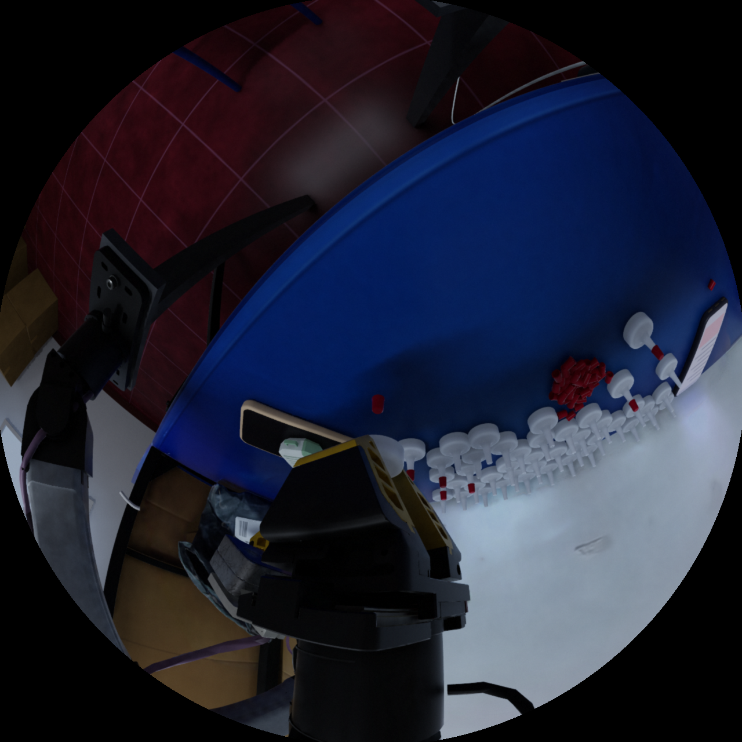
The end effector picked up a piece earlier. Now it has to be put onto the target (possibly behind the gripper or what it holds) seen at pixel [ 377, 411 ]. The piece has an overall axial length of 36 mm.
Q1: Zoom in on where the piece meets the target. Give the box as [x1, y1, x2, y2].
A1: [320, 380, 420, 480]
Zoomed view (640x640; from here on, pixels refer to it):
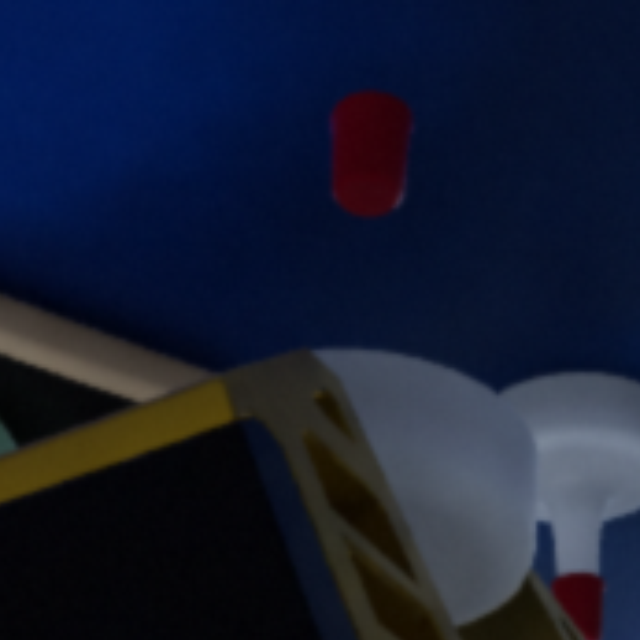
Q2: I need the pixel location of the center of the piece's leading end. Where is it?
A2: (363, 454)
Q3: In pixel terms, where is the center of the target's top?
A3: (367, 199)
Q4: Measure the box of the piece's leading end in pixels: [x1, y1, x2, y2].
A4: [191, 347, 537, 545]
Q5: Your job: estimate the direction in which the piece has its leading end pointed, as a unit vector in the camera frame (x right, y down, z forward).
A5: [0.11, -0.61, 0.78]
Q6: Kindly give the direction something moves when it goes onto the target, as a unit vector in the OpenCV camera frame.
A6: [0.06, -0.68, 0.73]
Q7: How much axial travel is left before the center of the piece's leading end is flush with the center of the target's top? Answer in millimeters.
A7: 25.1 mm
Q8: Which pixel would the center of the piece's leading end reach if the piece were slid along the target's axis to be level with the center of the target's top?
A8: (376, 237)
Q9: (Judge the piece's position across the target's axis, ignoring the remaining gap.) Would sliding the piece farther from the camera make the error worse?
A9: Yes
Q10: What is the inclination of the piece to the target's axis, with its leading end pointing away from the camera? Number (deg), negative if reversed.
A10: 5
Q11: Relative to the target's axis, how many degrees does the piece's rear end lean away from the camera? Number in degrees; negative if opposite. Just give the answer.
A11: -5
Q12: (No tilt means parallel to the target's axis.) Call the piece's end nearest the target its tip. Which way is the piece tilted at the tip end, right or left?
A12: Right
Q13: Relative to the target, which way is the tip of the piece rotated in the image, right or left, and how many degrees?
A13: Right, 3 degrees
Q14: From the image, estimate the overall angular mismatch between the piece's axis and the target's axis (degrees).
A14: 6°
